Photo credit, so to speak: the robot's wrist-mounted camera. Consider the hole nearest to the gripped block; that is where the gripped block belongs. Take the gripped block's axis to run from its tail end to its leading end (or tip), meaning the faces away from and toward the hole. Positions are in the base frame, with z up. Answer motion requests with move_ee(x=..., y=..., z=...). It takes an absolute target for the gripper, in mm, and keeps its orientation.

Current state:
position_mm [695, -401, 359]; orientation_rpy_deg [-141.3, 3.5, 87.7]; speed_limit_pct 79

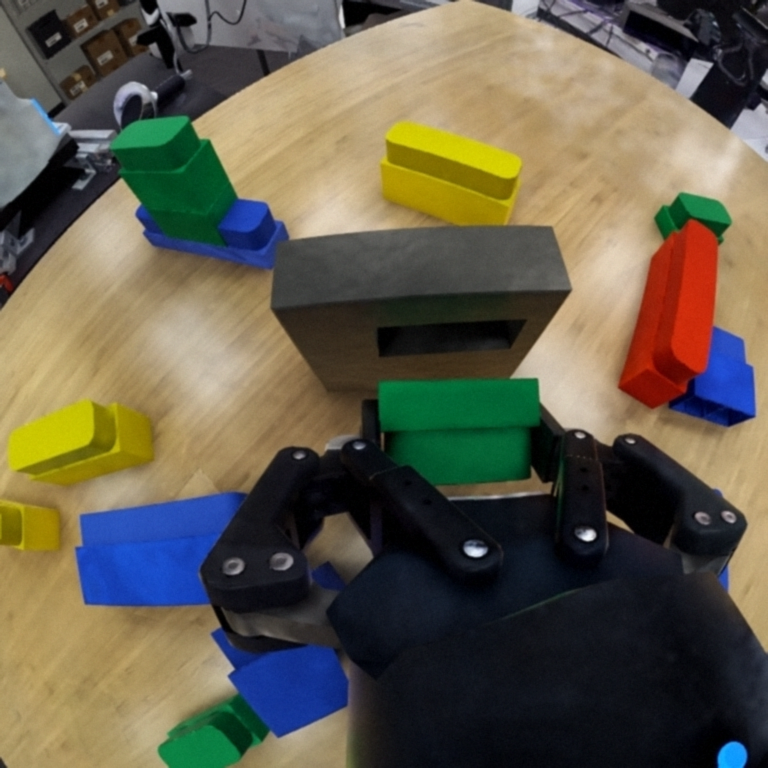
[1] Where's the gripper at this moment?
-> [695, -401, 359]
